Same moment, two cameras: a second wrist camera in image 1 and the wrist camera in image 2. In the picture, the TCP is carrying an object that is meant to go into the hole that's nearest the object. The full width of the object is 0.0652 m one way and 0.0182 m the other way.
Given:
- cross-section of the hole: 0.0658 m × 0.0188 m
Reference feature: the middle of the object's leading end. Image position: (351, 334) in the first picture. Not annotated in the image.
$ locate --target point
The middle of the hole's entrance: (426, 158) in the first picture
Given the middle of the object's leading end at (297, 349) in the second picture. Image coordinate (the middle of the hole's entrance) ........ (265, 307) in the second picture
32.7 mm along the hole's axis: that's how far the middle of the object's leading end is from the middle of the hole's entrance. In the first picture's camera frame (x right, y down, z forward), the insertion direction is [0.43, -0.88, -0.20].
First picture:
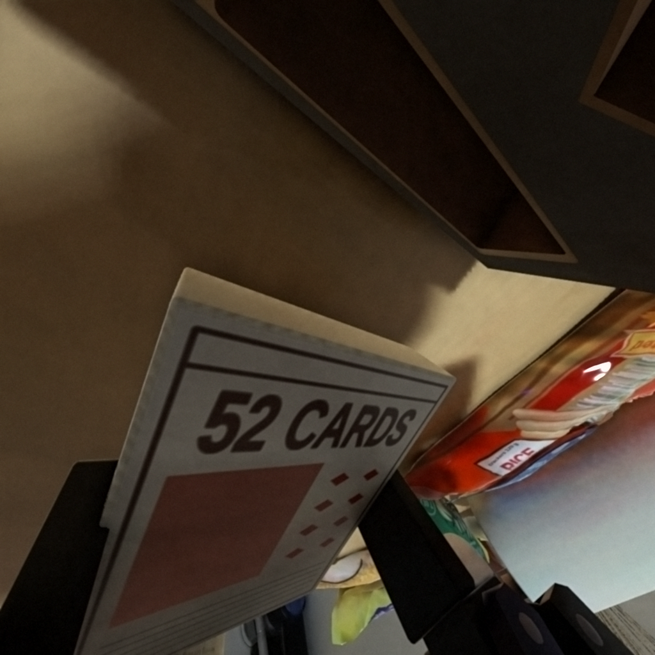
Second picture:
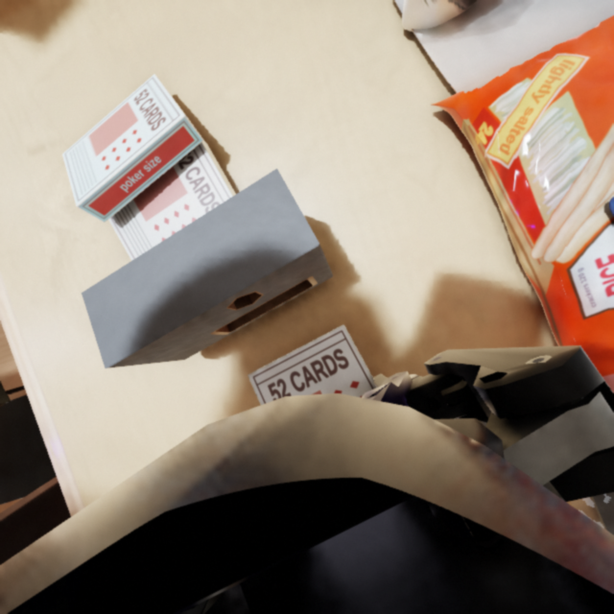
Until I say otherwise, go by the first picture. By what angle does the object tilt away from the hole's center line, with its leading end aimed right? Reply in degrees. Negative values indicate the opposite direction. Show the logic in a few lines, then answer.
Leading end at (351, 334)
50 mm back along its center line: (264, 498)
If it were straight, that would be at (264, 501)
The difference has a component of 1.4 px left
At about 3.82 px/mm, that's 1.4 / 3.82 = 0.4 mm
Its back end leans asin(0.4 / 50) = 0° that way
Answer: 0

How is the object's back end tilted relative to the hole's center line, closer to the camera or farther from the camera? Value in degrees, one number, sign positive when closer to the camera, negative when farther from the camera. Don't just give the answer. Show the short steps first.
If it were straight, the object would be seen about 100° from end-on
It's seen about 101° from end-on
Its back end leans 101 - 100 = 1° farther from the camera, so its leading end points closer to the camera
Answer: -1

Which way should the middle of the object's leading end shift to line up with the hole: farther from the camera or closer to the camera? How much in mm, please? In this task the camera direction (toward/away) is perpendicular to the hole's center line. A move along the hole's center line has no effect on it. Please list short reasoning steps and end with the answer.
The first picture: leading end at (351, 334), hole at (426, 158)
The second picture: leading end at (297, 349), hole at (265, 307)
Let g be the gap along the axis, d the offset away from the first picture's camera, and s the offset to the right in the first picture
s ≈ 2.5 mm
In the first picture it looks 31.8 mm out along the axis: 0.87 g + 0.49 d - 0.01 s = 31.8
In the second picture it looks 6.6 mm across the axis (right is positive): 0.75 d + 0.66 s = 6.6
Solving: g = 32.9 mm, d = 6.6 mm
Answer: closer, 6.6 mm

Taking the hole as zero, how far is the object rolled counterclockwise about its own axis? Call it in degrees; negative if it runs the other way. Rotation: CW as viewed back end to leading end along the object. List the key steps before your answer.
Across its leading end, its midline runs from (179, 277) to (431, 361)
Matched to the hole, that would run from (182, 272) to (440, 367)
So it's rolled about 6° clockwise
Answer: -6
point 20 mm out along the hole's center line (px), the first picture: (368, 272)
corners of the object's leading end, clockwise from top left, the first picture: (184, 264), (409, 346), (458, 379), (171, 296)
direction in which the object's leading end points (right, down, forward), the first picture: [0.44, -0.87, -0.21]
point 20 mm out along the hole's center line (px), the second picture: (278, 335)
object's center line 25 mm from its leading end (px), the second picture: (315, 386)
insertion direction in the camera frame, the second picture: [-0.45, -0.87, 0.21]
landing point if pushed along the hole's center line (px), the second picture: (275, 304)
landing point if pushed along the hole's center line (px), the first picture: (429, 183)

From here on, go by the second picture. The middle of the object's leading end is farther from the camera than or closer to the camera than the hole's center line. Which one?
farther

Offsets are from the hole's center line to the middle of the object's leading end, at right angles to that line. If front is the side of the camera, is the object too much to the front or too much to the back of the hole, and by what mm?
Too much to the back, 2.6 mm.
